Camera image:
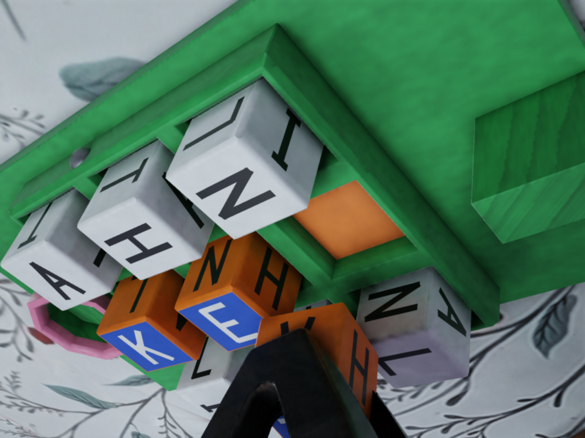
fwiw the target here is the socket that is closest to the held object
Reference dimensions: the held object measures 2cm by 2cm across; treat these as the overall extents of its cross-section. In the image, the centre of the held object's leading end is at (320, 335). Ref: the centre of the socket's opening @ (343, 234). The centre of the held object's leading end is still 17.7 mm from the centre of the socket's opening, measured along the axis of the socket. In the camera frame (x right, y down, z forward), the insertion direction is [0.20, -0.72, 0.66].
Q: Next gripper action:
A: Swing the held object's tail end 3° left and 4° away from the camera, pivoting on its leading end. Roll it 12° counterclockwise, as seen from its tail end. Move the held object 14 mm toward the camera. Then push it straight in.

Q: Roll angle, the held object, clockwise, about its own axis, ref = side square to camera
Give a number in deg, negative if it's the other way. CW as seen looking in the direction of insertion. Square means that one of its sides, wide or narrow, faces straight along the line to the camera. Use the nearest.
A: -30

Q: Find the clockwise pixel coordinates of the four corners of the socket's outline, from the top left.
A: (269, 217), (355, 181), (417, 250), (332, 279)

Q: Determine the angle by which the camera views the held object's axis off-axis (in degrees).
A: 54°

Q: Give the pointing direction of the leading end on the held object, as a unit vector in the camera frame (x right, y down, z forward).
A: [0.14, -0.69, 0.71]

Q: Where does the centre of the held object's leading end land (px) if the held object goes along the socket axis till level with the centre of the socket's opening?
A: (333, 272)
